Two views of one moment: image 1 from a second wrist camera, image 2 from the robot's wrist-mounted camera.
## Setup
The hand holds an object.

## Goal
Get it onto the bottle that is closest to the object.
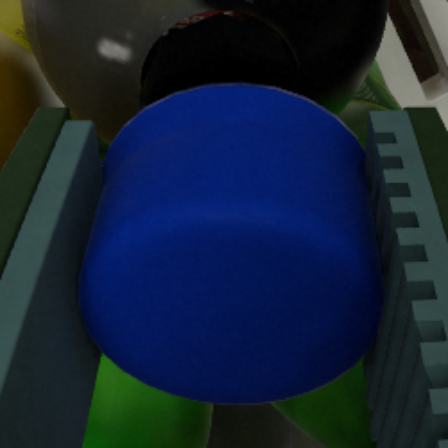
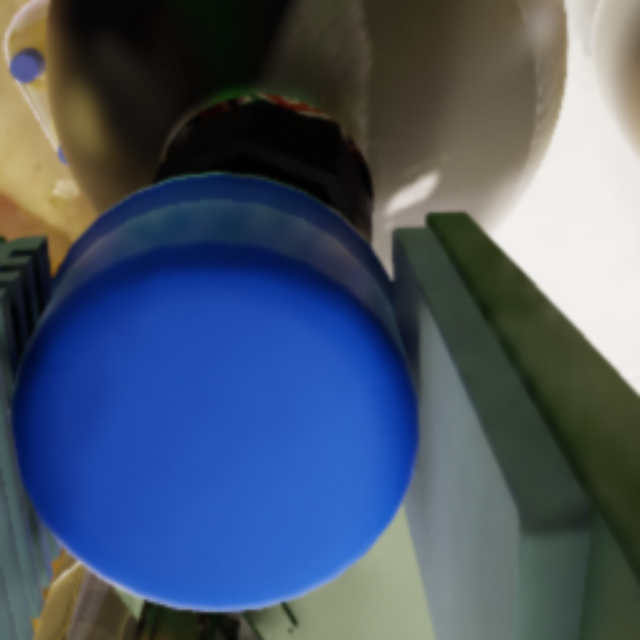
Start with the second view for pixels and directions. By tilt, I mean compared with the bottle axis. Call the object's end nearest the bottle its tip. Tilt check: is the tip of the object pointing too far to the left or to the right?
left
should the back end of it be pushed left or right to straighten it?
left
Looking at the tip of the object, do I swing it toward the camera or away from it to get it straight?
Toward
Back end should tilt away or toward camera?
away
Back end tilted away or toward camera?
toward
